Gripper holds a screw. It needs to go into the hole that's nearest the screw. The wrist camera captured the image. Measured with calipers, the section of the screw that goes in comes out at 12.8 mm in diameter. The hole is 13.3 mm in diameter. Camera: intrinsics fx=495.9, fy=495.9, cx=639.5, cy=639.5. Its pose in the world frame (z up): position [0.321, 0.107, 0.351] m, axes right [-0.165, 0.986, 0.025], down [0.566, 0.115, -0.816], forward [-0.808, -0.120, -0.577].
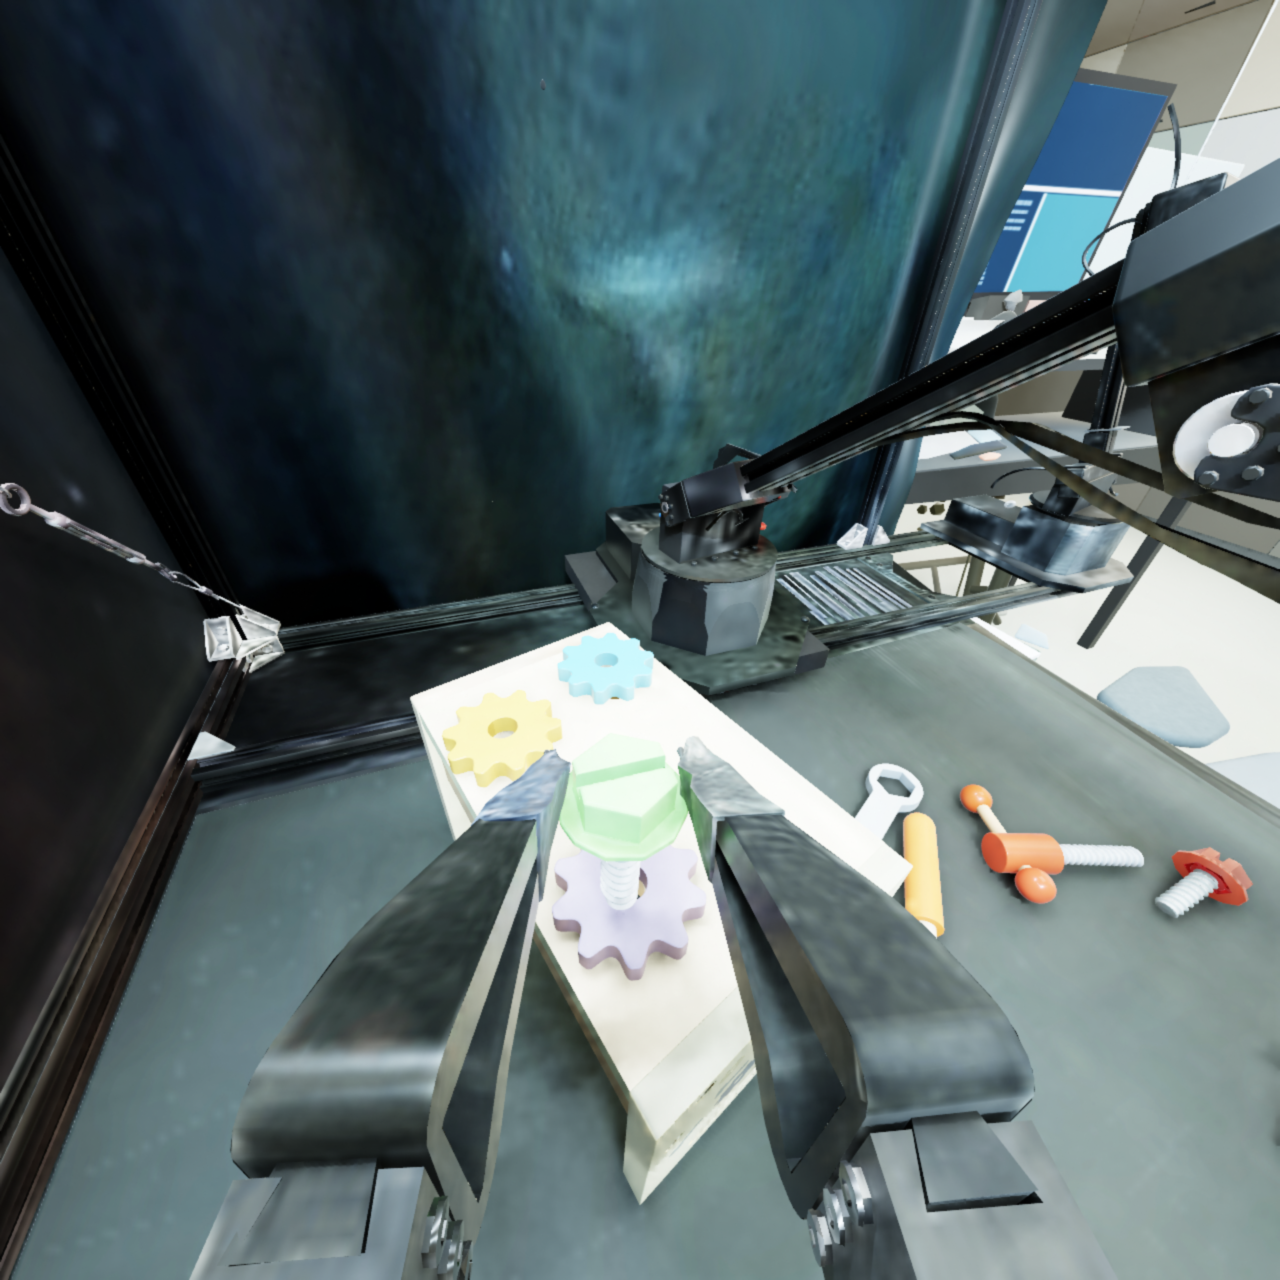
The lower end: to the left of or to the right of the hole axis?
left

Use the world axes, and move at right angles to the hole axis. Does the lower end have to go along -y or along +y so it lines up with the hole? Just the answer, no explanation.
+y

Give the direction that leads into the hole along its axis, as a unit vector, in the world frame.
[0.00, 0.00, -1.00]

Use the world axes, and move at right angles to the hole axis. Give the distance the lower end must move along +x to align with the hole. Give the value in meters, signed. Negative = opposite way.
-0.0092

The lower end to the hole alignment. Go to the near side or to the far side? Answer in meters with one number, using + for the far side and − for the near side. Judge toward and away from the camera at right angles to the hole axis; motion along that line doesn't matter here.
0.0089

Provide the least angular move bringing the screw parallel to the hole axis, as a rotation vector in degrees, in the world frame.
[1, 0, 0]

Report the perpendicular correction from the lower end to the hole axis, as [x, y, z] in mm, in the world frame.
[-9.2, 0.8, 0.0]
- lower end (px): [620, 893]
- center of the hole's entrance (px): [628, 881]
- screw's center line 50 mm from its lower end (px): [625, 795]
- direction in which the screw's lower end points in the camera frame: [-0.05, 0.81, 0.58]
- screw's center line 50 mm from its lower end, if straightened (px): [621, 794]
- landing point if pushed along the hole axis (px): [620, 907]
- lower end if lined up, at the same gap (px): [628, 867]
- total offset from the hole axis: 0.0092 m
